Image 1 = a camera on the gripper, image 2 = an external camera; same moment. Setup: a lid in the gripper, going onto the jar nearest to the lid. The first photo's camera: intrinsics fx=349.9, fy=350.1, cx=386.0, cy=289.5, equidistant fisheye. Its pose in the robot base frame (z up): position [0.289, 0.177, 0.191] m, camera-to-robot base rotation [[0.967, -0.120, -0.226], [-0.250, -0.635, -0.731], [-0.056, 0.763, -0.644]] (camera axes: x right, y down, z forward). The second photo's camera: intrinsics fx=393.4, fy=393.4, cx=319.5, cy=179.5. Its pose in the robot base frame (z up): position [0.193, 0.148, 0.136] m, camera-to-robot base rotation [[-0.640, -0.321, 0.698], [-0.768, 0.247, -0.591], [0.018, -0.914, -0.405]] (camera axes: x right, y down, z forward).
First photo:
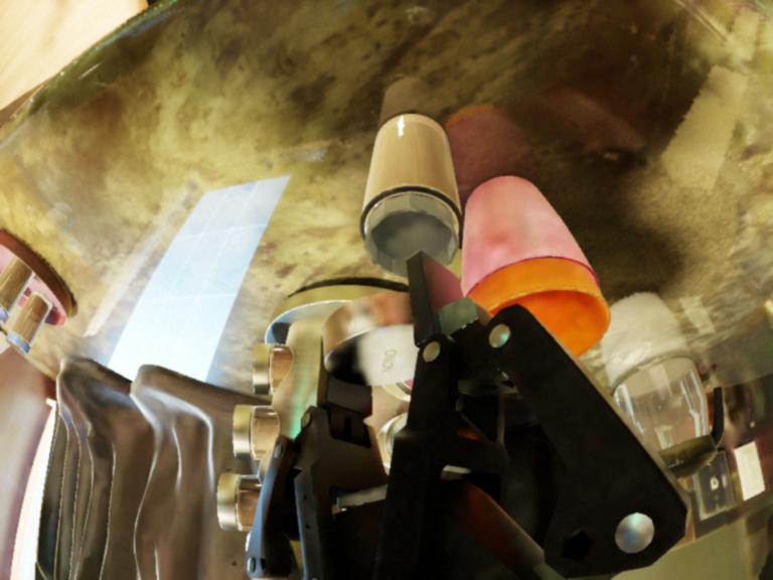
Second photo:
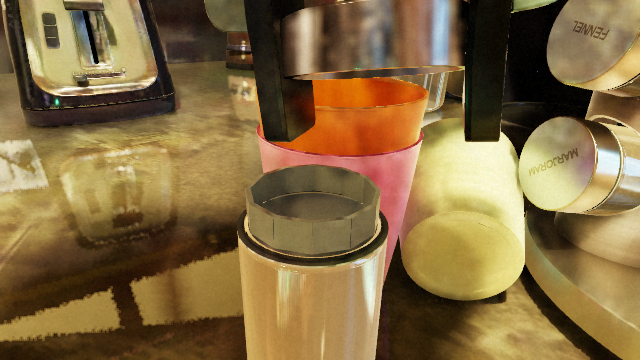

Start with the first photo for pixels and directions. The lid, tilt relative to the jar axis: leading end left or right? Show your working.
Leading end at x=383, y=329
10 mm back along its center line: x=387, y=353
If it were straight, that would be at x=381, y=353
The difference has a component of 6.2 px right
At about 2.92 px/mm, that's 6.2 / 2.92 = 2.1 mm
Its back end leans asin(2.1 / 10) = 12° that way, so its leading end points left
So: Left

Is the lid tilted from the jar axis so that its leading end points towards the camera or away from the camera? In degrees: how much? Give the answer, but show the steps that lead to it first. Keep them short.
If it were straight, the lid would be seen about 56° from end-on
It's seen about 58° from end-on
Its back end leans 58 - 56 = 2° away from the camera, so its leading end points towards the camera
So: 2° towards

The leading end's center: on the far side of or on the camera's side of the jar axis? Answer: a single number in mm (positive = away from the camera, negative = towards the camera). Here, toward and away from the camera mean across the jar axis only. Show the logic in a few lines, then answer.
The first photo: leading end at x=383, y=329, jar at x=411, y=246
The second photo: leading end at x=374, y=74, jar at x=313, y=188
Let g be the gap along the axis, d the offset away from the first photo's camera, and s the offset to the right in the first photo
s ≈ -9.2 mm
In the first photo it looks 29.7 mm out along the axis: 0.68 g + 0.73 d + 0.04 s = 29.7
In the second photo it looks 14.3 mm across the axis (right is positive): 0.91 d - 0.41 s = 14.3
Solving: g = 31.8 mm, d = 11.6 mm
So: 11.6

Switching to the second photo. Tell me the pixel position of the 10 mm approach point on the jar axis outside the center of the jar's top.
x=313, y=155

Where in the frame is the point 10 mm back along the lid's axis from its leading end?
x=373, y=29

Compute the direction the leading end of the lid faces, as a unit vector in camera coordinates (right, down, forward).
[0.05, 0.98, 0.21]

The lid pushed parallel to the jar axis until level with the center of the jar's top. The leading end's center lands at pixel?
x=366, y=195

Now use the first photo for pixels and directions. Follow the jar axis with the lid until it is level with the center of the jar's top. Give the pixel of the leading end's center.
x=387, y=265

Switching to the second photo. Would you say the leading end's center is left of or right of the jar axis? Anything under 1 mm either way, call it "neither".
Right

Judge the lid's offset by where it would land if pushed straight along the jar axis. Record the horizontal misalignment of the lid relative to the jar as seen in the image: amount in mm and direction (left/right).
14.5 mm right
